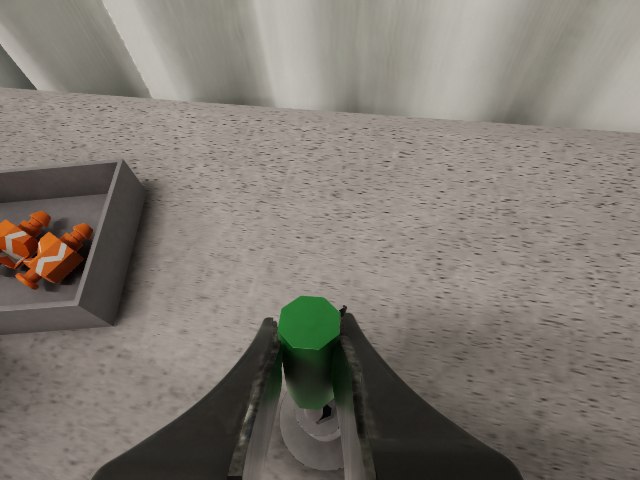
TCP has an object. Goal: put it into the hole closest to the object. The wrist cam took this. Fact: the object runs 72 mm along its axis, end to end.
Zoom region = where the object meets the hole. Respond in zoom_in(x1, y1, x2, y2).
zoom_in(250, 360, 360, 470)
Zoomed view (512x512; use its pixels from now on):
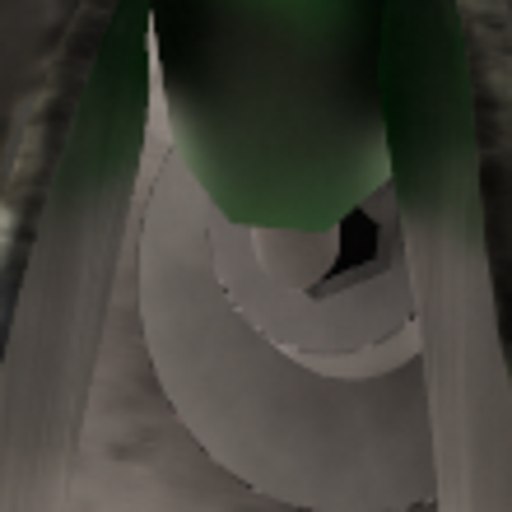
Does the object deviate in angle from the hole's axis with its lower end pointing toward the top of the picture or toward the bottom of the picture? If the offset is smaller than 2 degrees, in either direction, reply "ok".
Down
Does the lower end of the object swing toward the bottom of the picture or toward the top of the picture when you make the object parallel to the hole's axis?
Up
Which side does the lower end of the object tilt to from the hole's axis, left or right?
Left
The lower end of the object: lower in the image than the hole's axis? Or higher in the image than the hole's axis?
Lower
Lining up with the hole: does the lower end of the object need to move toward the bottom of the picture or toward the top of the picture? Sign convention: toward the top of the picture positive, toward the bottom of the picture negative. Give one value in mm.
4.9
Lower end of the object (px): (298, 272)
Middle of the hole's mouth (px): (329, 216)
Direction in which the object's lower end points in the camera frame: [0.01, 0.70, 0.72]
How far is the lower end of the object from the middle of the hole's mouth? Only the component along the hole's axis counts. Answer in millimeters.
Unclear when looking along the axis: probably 0 to 13 mm. A side view would settle it.
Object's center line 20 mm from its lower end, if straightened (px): (276, 242)
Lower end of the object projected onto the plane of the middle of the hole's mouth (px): (301, 276)
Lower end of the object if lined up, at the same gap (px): (326, 210)
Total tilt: 13 degrees
